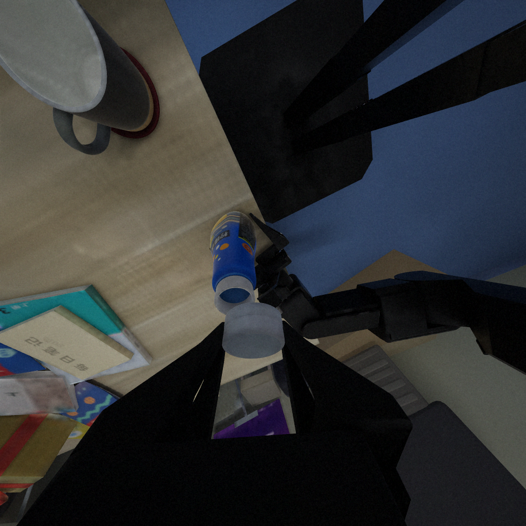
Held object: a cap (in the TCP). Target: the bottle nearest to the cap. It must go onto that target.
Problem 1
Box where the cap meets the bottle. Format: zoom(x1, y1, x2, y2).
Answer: zoom(180, 260, 300, 380)
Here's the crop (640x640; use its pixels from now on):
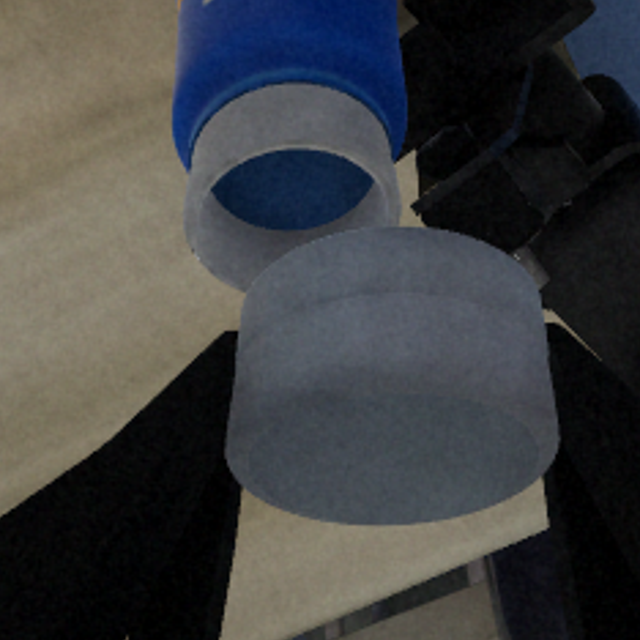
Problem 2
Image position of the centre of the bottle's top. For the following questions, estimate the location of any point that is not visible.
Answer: [294, 224]
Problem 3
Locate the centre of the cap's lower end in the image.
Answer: [393, 314]
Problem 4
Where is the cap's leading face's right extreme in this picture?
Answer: [540, 309]
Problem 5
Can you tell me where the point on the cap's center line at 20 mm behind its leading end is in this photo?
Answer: [394, 464]
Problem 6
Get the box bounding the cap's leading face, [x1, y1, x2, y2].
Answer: [242, 223, 540, 387]
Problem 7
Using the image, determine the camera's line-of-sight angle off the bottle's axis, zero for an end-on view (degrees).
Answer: 42°
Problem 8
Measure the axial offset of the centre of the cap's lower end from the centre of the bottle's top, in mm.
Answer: 24.2 mm
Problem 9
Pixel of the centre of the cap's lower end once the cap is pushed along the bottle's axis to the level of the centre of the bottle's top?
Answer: [376, 199]
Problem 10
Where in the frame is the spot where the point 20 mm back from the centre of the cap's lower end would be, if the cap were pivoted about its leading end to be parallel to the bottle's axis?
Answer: [412, 445]
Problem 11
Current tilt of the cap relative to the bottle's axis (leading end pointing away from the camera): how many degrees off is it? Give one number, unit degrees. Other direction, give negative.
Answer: -11
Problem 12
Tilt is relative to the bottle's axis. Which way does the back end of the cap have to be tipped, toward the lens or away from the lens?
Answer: Toward the lens
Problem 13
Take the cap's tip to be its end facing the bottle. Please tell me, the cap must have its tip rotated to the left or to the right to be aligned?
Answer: To the left.
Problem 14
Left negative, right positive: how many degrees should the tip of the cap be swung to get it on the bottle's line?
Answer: -6°
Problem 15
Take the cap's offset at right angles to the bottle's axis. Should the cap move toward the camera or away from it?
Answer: away
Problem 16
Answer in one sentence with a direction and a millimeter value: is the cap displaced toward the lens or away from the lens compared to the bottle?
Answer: It is displaced 3.2 mm toward the lens.
